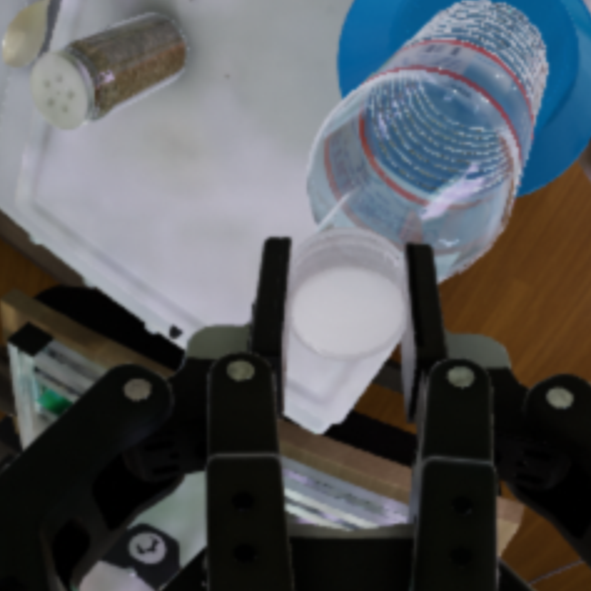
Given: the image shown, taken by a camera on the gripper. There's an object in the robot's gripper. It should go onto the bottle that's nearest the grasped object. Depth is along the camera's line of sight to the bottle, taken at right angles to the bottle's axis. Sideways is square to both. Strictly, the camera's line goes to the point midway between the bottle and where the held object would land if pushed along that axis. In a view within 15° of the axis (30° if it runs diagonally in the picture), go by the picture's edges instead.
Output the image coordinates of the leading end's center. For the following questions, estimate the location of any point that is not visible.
(346, 279)
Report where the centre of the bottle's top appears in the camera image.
(359, 257)
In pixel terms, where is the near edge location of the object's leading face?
(374, 231)
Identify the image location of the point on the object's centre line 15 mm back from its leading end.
(347, 317)
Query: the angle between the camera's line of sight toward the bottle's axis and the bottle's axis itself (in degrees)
35.8°
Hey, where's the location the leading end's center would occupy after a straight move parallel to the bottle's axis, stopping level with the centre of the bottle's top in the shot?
(359, 260)
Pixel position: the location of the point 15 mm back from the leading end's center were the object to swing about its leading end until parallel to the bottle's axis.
(323, 314)
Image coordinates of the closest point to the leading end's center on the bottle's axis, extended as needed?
(346, 276)
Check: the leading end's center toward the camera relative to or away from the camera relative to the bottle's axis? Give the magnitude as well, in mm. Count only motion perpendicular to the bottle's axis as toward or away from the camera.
Away, 1 mm
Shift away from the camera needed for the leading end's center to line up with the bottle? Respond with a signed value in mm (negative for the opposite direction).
-1
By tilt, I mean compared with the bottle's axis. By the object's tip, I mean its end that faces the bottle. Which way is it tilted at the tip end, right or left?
left
